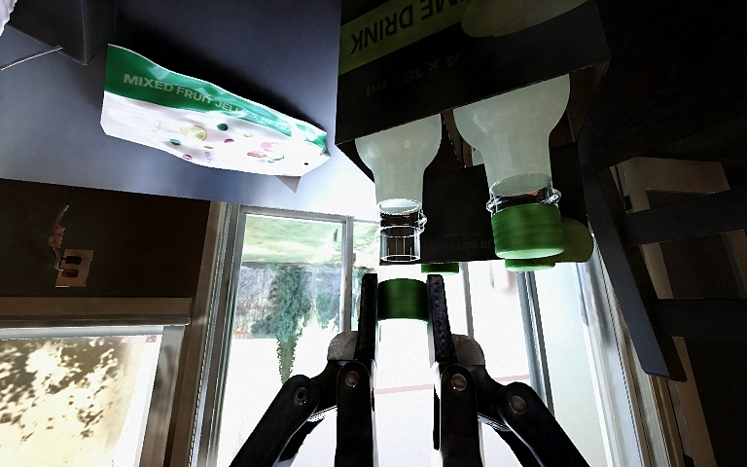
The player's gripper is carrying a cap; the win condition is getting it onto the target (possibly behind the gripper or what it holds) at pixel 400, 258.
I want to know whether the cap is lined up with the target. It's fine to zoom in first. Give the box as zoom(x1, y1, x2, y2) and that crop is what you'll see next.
zoom(330, 210, 440, 320)
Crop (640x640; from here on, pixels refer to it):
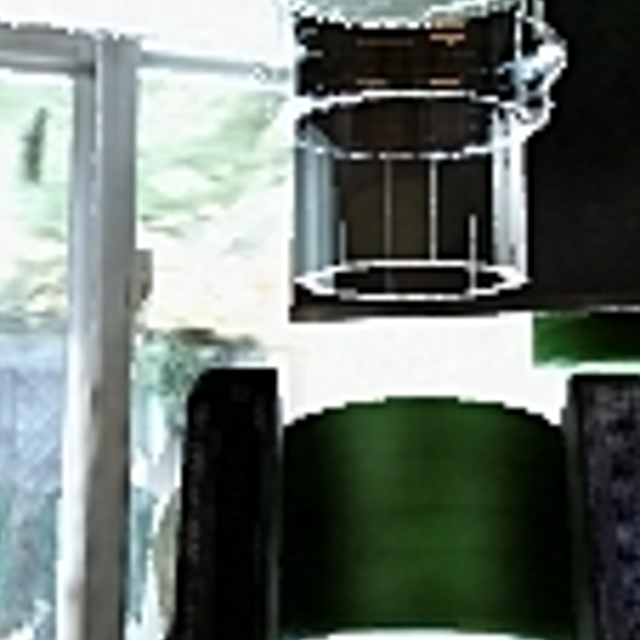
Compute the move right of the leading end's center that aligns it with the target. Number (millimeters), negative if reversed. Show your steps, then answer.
Leading end at [422, 441], target at [411, 281]
Gap along the axis ≈ 13.6 mm
Pushed straight on, it lands at [417, 282]
Its miss has a component of 6.5 px right
Scale that way ≈ 11.58 px/mm
Offset = 6.5 / 11.58 = 0.6 mm
Answer: -0.6
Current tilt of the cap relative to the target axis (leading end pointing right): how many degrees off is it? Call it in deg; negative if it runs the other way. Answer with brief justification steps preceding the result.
Leading end at [422, 441]
10 mm back along its center line: [424, 560]
If it were straight, that would be at [425, 564]
The difference has a component of 0.8 px left
At about 12.19 px/mm, that's 0.8 / 12.19 = 0.1 mm
Its rear end leans asin(0.1 / 10) = 1° that way, so its leading end points right
Answer: 1
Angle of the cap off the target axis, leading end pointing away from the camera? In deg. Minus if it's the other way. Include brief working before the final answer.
If it were straight, the cap would be seen about 86° from end-on
It's seen about 73° from end-on
Its rear end leans 86 - 73 = 13° towards the camera, so its leading end points away from the camera
Answer: 13
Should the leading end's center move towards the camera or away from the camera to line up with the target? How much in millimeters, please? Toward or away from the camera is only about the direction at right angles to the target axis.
Hard to tell from this view: somewhere between 4.0 mm towards and 9.0 mm away. A closer look or another angle would help.
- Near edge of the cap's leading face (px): [421, 392]
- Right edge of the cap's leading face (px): [574, 441]
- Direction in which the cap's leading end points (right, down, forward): [0.03, -0.88, 0.47]
